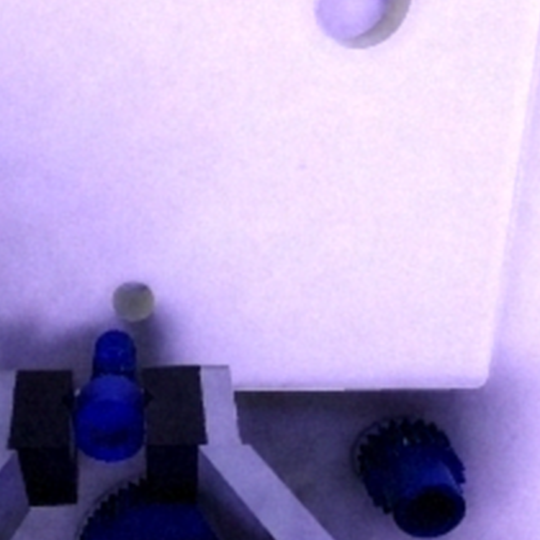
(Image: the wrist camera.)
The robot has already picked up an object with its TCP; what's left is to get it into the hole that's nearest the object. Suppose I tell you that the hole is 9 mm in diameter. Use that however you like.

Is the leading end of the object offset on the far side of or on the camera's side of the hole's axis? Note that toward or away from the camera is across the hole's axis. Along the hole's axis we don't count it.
Far side

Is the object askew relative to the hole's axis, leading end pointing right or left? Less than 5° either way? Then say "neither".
neither

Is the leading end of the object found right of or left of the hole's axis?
Left
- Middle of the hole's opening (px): [133, 301]
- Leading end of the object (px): [115, 348]
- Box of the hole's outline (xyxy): [112, 282, 154, 320]
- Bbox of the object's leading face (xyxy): [94, 329, 135, 365]
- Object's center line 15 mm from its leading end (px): [113, 388]
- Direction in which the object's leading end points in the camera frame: [0.05, -0.39, 0.92]
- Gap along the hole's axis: 11.5 mm
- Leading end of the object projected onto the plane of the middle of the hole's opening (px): [118, 321]
